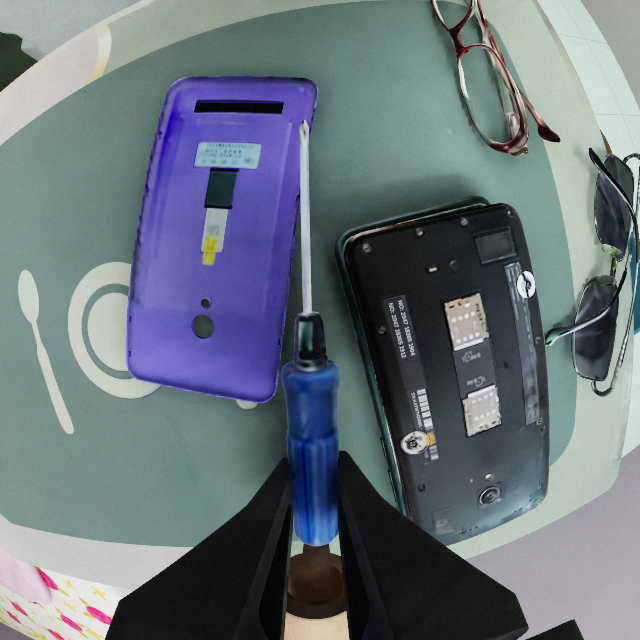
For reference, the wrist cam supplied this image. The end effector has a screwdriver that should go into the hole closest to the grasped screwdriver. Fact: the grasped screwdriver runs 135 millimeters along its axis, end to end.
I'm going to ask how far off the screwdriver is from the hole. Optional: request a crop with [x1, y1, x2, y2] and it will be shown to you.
[230, 350, 520, 640]
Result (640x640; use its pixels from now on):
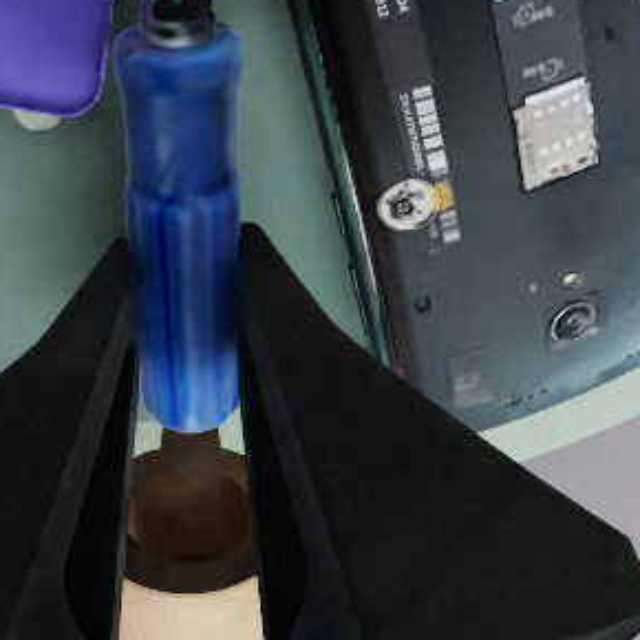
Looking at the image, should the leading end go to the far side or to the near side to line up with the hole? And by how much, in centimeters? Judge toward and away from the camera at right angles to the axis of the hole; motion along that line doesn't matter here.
1.6 cm to the near side
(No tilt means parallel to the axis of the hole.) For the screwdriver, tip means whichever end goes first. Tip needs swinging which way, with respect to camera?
Toward the camera.
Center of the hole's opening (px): (189, 513)
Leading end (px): (191, 406)
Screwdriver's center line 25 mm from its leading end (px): (186, 303)
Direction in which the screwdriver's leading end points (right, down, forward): [0.02, 0.97, 0.23]
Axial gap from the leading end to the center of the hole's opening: 1.1 cm
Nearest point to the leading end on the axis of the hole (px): (186, 473)
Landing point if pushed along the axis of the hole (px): (193, 448)
